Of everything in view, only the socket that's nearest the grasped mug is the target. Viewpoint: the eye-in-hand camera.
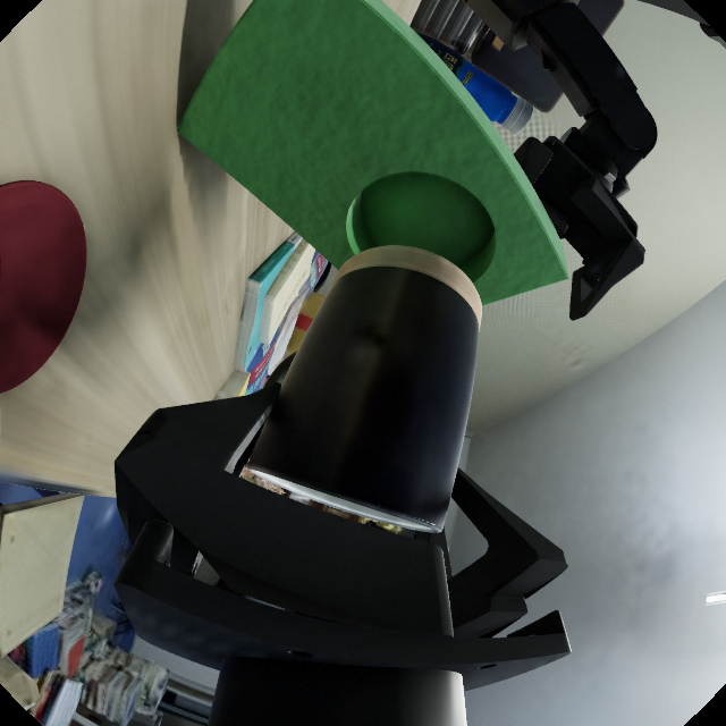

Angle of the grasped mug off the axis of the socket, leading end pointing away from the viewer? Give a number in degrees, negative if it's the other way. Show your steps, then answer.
If it were straight, the grasped mug would be seen about 48° from end-on
It's seen about 50° from end-on
Its rear end leans 50 - 48 = 2° away from the viewer, so its leading end points toward the viewer
Answer: -2
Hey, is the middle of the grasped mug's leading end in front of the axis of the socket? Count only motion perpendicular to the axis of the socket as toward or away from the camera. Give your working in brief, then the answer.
Leading end at [407, 300], socket at [418, 240]
Gap along the axis ≈ 27.3 mm
Pushed straight in, it lands at [417, 267]
Its miss has a component of 26.0 px away from the viewer
Scale that way ≈ 1.38 px/mm
Offset = 26.0 / 1.38 = 18.8 mm
Answer: no
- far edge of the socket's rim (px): [403, 290]
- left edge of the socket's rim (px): [345, 219]
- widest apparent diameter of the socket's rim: 152 px
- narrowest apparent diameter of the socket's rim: 119 px
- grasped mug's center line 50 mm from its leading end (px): [381, 385]
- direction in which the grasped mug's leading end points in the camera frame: [0.30, -0.83, 0.47]
